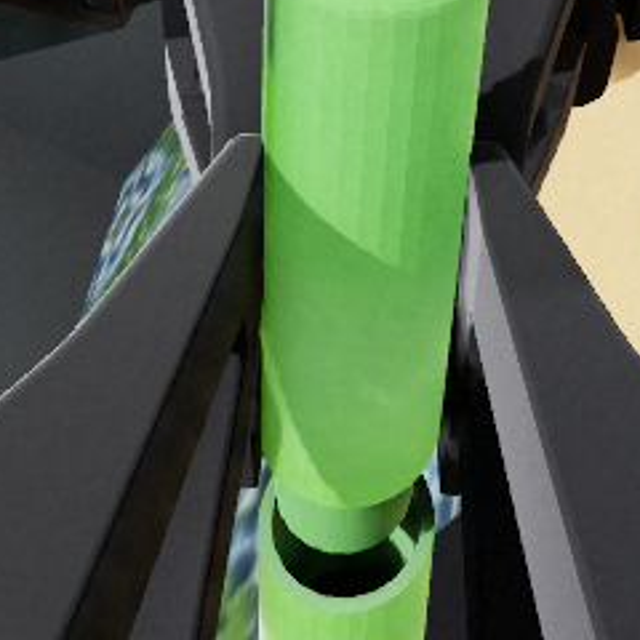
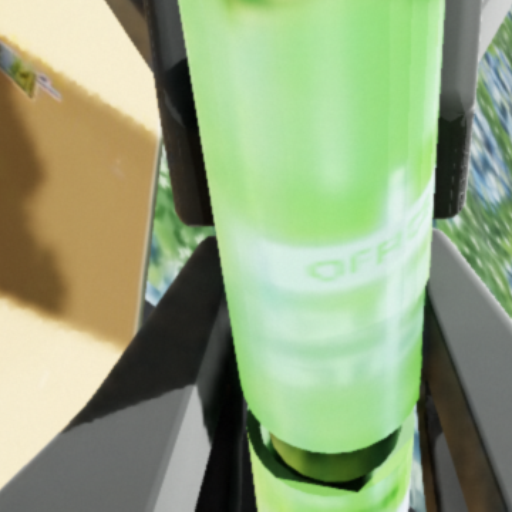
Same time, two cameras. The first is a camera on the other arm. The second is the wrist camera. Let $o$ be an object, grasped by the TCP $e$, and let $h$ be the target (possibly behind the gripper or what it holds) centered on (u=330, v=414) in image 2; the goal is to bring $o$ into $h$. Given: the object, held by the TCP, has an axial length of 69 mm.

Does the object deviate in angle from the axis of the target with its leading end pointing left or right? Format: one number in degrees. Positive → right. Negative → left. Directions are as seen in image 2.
0.9
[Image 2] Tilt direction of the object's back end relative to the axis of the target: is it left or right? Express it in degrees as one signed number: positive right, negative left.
-0.9
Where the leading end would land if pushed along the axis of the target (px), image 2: [334, 429]
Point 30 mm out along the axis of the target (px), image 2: [326, 247]
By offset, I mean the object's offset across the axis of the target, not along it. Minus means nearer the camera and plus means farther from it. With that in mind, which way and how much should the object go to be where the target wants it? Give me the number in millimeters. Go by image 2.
+1.8 mm
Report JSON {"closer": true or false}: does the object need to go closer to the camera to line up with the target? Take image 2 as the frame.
{"closer": false}
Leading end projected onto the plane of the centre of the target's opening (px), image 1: [344, 499]
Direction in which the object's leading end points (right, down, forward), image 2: [0.05, 0.73, 0.68]
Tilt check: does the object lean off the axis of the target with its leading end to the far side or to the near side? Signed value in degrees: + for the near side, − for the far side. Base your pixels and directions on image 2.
-1.0
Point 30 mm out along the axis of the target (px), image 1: [355, 319]
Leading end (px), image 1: [344, 483]
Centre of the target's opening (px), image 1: [346, 516]
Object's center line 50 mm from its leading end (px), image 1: [369, 114]
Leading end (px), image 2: [334, 416]
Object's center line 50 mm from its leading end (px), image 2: [317, 91]
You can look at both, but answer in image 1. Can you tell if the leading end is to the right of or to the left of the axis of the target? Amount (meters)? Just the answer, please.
Left, 0.0004 m
